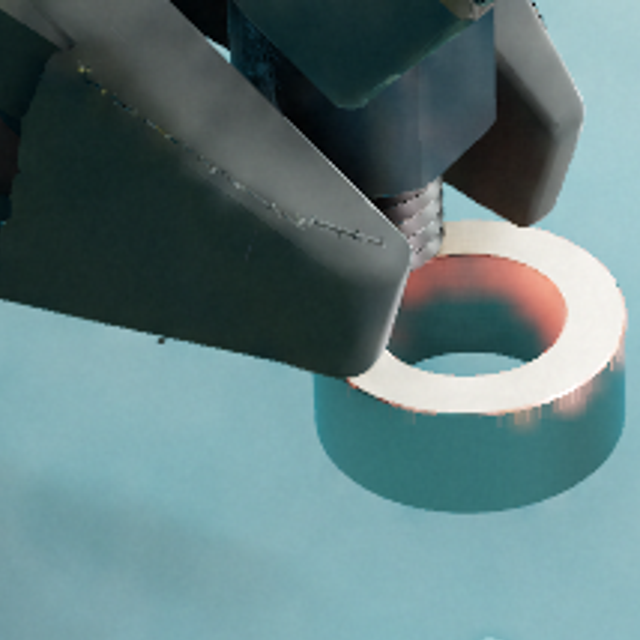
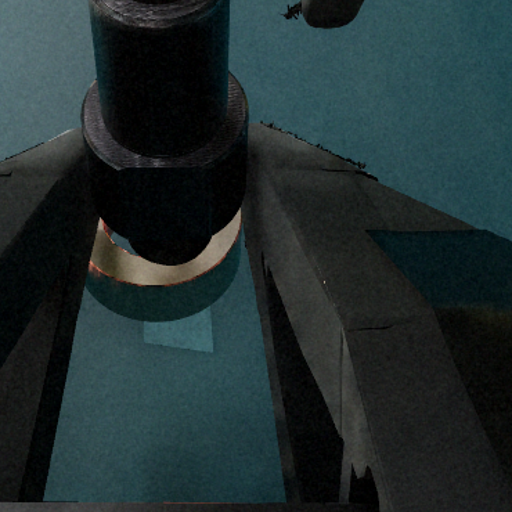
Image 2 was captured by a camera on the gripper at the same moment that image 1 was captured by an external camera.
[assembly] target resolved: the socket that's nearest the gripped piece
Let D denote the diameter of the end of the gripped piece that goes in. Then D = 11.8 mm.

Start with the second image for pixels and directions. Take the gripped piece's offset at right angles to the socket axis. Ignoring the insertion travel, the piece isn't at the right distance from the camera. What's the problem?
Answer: It's too close to the camera.
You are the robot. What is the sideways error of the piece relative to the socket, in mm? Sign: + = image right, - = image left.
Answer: +2 mm
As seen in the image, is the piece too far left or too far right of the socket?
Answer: Too far right
